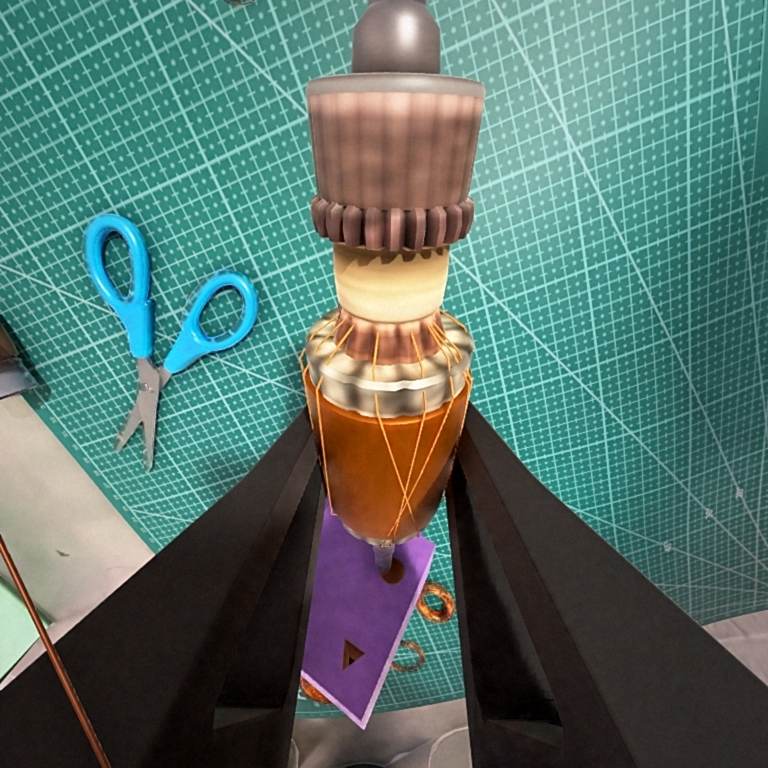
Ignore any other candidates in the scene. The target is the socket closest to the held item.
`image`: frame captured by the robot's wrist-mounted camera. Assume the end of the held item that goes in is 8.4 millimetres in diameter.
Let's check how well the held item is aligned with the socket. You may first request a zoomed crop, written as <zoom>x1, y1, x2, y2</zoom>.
<zoom>330, 510, 430, 610</zoom>
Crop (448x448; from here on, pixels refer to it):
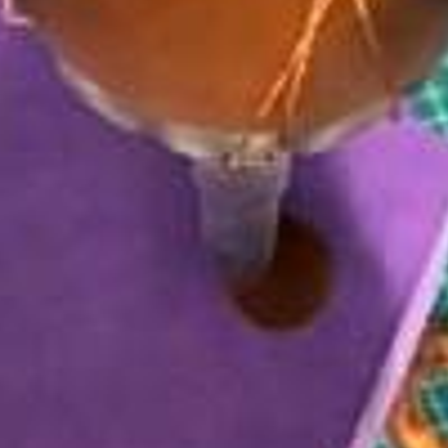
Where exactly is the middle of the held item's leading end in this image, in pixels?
(239, 244)
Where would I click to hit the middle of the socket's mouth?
(278, 270)
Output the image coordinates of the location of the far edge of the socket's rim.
(281, 215)
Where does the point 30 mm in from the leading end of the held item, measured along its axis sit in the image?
(242, 93)
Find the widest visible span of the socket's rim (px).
114 px
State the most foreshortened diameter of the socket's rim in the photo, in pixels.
103 px
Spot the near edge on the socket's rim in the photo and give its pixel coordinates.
(275, 329)
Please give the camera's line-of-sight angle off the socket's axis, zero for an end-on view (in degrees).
20.1 degrees
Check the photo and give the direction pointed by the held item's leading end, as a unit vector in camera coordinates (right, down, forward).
[-0.01, 0.77, 0.64]
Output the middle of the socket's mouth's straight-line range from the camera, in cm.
14.6 cm
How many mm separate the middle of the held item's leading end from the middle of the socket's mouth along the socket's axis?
1 mm
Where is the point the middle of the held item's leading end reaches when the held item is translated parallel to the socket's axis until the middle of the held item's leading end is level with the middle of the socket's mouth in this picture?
(238, 247)
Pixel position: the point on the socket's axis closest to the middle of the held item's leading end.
(278, 268)
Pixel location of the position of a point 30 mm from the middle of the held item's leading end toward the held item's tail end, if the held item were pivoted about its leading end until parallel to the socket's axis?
(244, 85)
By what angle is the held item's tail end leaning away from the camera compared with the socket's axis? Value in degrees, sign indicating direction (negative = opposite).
-1.2
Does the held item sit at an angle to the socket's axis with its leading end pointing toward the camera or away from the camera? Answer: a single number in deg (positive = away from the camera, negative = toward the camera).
1.2
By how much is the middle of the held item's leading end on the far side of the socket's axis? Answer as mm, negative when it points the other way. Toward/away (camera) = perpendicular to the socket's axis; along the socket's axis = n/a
2
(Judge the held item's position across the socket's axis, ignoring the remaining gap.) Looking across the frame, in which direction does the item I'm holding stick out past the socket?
To the left.
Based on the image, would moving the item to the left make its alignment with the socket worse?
Yes
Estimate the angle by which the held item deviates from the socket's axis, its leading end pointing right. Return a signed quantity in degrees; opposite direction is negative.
0.2
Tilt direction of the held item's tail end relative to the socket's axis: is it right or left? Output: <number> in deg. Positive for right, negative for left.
-0.2
